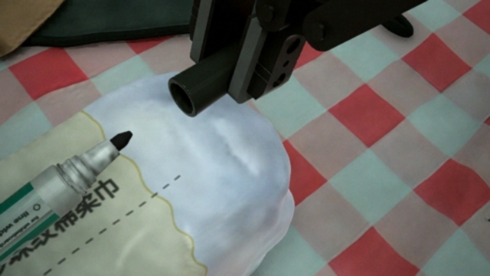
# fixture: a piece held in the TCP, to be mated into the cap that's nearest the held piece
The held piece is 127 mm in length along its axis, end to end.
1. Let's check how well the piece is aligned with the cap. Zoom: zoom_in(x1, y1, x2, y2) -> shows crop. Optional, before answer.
zoom_in(60, 40, 230, 210)
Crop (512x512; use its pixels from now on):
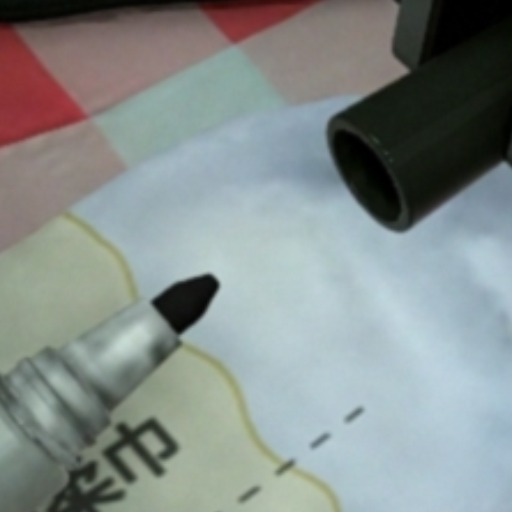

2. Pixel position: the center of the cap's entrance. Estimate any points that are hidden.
(367, 176)

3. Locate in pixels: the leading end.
(215, 278)

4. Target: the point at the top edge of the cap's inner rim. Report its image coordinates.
(337, 131)

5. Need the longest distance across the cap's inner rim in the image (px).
107

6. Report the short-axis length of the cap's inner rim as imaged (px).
38

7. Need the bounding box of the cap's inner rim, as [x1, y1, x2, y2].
[333, 129, 401, 221]

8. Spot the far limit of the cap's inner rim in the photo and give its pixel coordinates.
(351, 186)

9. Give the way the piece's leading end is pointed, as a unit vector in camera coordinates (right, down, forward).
[0.74, -0.63, 0.24]

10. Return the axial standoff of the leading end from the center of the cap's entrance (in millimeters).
22

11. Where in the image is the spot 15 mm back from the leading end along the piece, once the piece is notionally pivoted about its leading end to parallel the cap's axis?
(104, 350)

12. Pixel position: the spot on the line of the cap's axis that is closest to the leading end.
(216, 273)

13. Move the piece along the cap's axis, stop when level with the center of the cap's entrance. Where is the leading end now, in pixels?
(365, 181)

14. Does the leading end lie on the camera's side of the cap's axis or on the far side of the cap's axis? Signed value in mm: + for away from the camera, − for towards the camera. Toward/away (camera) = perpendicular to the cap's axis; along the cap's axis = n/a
2

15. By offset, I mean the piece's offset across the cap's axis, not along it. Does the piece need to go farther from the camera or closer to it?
Closer to the camera, by 2 mm.

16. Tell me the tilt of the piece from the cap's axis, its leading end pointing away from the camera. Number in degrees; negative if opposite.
-10
